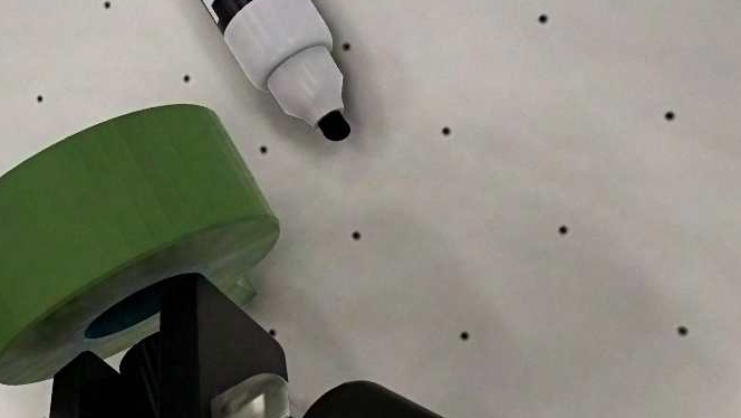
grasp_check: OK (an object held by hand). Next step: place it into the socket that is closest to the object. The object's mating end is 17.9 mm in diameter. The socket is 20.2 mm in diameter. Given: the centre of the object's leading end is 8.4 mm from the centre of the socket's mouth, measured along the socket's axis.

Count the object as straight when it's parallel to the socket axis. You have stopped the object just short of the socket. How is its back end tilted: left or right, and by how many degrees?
Left, 7°
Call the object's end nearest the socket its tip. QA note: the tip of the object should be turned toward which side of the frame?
Left
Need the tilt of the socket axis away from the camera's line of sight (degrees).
77°
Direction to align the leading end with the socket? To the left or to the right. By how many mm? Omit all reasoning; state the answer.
Left, 0.2 mm
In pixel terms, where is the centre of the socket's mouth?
[141, 306]
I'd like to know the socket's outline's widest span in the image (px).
128 px
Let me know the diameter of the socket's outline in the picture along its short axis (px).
29 px
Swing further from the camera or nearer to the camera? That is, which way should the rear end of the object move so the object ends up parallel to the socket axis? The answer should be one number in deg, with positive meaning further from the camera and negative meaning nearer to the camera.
+17
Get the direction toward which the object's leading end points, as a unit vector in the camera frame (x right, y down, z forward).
[-0.33, -0.78, 0.53]
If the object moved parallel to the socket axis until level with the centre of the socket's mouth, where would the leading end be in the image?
[142, 306]
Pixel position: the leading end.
[167, 352]
